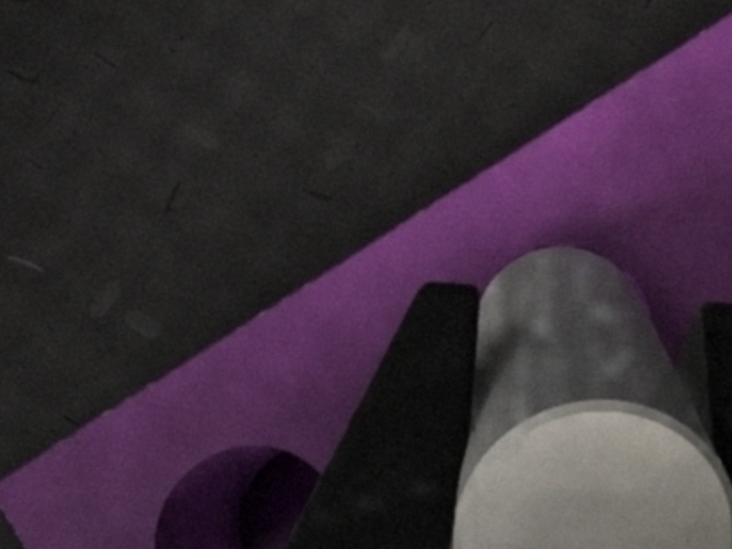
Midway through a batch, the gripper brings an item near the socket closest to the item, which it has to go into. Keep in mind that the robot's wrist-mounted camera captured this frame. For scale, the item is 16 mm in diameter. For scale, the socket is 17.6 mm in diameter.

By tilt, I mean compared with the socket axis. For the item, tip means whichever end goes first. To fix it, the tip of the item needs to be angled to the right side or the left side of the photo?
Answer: It needs to be angled to the right side.

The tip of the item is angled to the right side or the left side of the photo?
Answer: It is angled to the left side.

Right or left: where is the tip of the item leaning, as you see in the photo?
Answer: left

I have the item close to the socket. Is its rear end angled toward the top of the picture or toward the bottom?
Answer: Bottom

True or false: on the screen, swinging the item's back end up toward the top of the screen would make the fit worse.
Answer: False

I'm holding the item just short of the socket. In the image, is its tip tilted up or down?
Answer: Up
